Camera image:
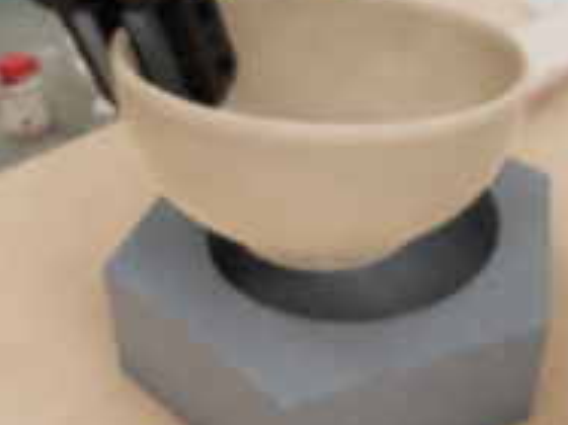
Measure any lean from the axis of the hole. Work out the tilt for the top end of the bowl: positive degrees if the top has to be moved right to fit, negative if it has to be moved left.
-2°
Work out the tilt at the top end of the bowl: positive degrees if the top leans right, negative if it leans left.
+2°
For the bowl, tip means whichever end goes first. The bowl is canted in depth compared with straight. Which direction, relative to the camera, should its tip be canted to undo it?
Away from the camera
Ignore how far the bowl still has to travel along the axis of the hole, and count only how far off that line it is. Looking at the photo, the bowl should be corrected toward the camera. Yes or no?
No
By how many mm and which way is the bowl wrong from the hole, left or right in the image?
9 mm left
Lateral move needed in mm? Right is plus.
9 mm
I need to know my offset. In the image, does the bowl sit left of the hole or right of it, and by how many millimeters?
Left of it, 9 mm
